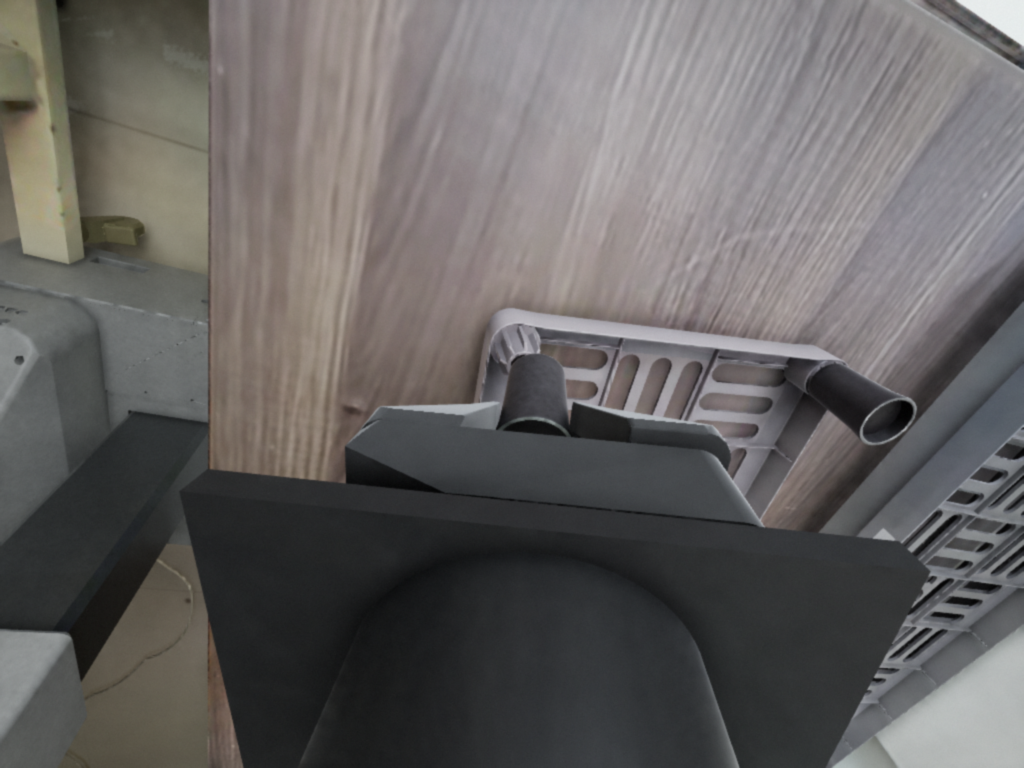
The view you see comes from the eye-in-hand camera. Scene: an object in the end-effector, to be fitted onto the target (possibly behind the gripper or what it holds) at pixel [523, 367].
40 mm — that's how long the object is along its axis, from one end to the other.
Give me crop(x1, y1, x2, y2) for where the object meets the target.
crop(460, 310, 610, 460)
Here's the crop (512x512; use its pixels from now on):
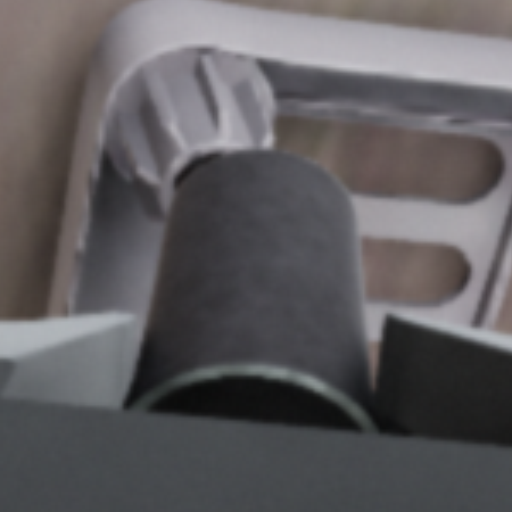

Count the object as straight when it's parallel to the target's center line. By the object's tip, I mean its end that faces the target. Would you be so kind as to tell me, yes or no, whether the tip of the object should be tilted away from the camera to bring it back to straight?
Yes

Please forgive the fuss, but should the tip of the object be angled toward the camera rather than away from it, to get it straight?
No

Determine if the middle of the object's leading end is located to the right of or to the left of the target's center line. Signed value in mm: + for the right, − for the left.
+4

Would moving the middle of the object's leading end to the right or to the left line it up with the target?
Left

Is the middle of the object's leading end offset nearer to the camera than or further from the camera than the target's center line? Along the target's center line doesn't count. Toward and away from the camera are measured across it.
Nearer

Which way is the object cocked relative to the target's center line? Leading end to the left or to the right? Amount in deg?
Right, 15°
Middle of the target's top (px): (216, 194)
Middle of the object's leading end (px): (262, 219)
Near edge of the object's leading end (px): (233, 144)
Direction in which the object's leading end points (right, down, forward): [0.08, -0.63, 0.77]
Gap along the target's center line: 11 mm
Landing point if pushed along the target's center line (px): (246, 177)
